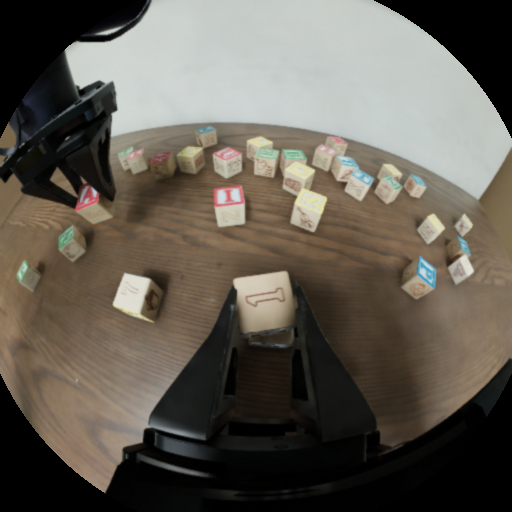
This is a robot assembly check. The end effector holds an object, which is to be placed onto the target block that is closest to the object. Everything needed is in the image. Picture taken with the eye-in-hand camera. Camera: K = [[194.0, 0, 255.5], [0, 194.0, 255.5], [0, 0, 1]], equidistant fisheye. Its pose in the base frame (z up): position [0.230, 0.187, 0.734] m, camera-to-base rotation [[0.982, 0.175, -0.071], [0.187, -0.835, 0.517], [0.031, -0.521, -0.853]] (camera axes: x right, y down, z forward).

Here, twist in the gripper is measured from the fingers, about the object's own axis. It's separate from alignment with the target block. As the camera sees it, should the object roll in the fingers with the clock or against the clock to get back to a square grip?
with the clock
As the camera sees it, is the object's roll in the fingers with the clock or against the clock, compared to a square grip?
against the clock
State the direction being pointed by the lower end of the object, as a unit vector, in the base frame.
[0.04, 0.06, -1.00]
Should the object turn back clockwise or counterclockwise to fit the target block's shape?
clockwise
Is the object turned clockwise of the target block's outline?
No.
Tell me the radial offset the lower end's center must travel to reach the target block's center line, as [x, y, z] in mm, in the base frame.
[7.3, -3.4, 0.0]
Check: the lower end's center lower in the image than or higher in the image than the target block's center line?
Higher
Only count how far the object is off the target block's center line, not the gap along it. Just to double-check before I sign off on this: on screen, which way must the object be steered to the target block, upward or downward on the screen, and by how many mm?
Downward, 5 mm
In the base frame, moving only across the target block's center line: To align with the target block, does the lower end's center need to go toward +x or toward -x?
+x
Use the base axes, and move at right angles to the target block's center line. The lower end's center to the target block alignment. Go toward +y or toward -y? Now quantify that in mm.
3 mm -y
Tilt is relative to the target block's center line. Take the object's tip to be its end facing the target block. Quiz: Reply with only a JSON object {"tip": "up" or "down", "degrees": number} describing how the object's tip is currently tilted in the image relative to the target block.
{"tip": "up", "degrees": 3}
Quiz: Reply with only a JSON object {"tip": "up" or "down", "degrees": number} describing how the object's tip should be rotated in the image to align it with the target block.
{"tip": "down", "degrees": 3}
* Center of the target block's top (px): x=273, y=321
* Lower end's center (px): x=264, y=312
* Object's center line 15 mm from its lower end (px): x=264, y=307
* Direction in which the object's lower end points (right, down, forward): [0.02, 0.48, 0.88]
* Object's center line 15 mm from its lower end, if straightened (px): x=265, y=306
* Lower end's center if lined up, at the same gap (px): x=274, y=319
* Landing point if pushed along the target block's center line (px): x=263, y=315
